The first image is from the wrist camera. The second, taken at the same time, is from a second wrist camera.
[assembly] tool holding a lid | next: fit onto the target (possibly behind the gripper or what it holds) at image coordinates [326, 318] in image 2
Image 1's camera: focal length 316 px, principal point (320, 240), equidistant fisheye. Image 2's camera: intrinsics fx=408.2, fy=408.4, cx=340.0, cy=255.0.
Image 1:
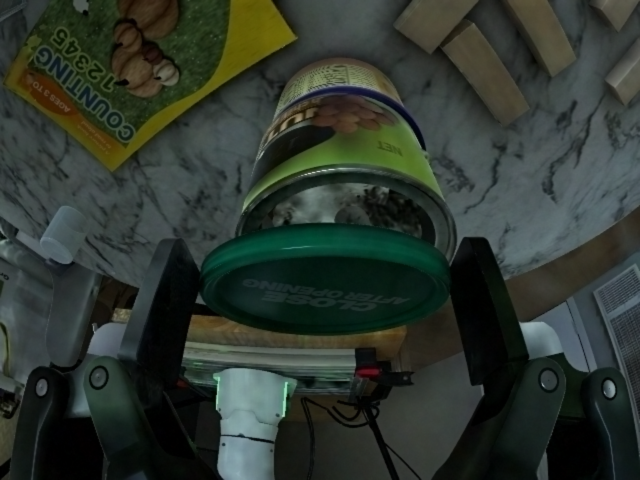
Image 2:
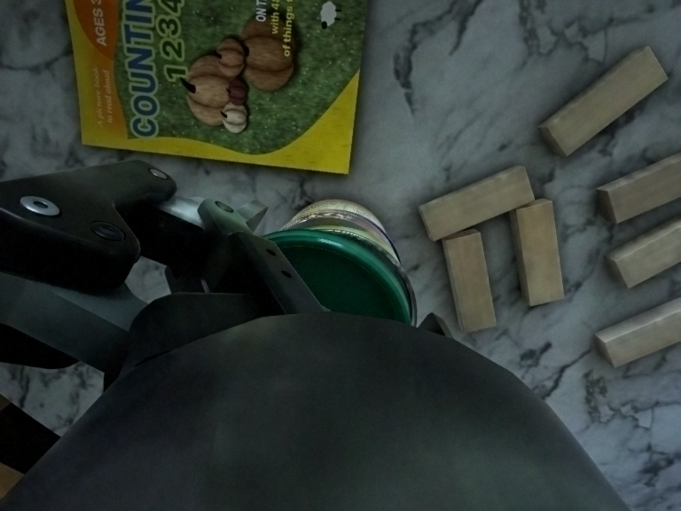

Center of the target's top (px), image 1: (346, 260)
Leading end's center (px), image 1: (325, 288)
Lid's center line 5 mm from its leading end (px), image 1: (325, 302)
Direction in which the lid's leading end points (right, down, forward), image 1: [0.00, -0.87, 0.49]
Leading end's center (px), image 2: (309, 320)
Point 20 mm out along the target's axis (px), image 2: (323, 337)
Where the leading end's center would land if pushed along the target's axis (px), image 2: (312, 309)
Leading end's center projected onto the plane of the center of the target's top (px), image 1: (325, 261)

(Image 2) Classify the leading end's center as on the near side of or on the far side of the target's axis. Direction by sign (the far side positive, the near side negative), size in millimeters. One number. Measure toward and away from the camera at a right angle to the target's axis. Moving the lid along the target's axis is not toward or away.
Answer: -2.7

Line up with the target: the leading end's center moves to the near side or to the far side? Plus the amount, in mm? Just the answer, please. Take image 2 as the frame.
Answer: 2.7 mm to the far side

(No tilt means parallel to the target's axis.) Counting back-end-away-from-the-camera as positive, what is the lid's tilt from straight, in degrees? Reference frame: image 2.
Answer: 11 degrees

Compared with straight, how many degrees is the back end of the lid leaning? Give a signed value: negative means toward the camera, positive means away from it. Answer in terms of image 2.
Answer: +11°

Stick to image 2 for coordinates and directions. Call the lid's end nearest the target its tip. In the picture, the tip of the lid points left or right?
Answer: right

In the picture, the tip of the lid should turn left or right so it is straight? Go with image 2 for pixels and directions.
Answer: left

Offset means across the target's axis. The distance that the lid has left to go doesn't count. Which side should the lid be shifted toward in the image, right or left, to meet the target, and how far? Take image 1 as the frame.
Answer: Right, 7.8 mm

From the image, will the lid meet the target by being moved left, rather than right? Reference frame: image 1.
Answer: No

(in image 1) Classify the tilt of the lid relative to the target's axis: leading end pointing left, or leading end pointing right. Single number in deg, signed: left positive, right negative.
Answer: 0
